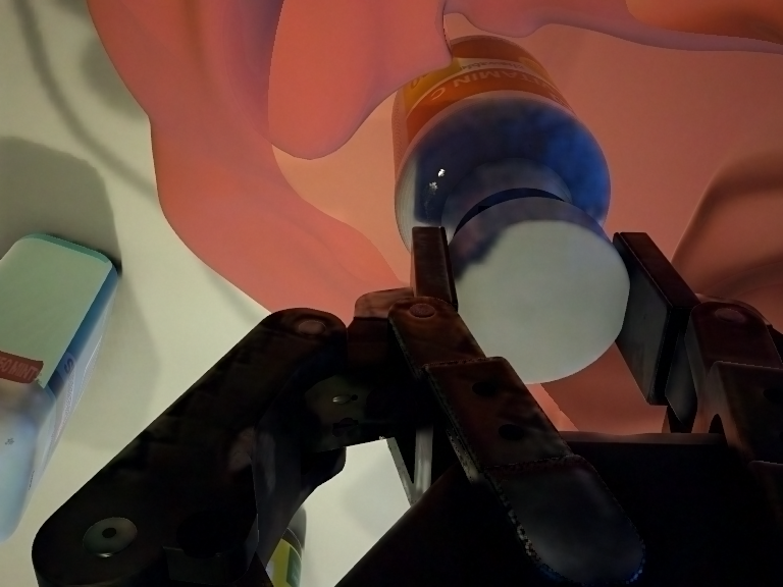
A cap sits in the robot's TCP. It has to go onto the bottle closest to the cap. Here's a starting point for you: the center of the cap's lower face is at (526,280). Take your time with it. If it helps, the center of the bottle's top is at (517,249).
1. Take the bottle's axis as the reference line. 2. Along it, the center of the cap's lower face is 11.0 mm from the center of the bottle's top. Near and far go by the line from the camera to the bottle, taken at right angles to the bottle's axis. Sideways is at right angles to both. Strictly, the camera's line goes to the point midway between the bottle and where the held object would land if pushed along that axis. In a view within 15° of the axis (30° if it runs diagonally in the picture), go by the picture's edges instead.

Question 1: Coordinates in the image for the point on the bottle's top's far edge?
(535,301)
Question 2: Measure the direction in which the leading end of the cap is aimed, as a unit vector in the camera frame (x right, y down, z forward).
[-0.01, -0.47, 0.88]
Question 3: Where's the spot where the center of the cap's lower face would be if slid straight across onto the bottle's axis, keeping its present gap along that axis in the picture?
(525,273)
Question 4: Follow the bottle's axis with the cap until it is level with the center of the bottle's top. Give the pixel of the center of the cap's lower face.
(518,256)
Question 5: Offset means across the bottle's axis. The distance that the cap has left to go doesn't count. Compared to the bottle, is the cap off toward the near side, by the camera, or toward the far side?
Toward the far side, 1.9 mm.
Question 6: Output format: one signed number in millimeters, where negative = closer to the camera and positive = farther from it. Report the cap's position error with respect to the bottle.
1.9
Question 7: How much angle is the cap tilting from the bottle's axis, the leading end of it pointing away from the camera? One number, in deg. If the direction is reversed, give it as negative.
4
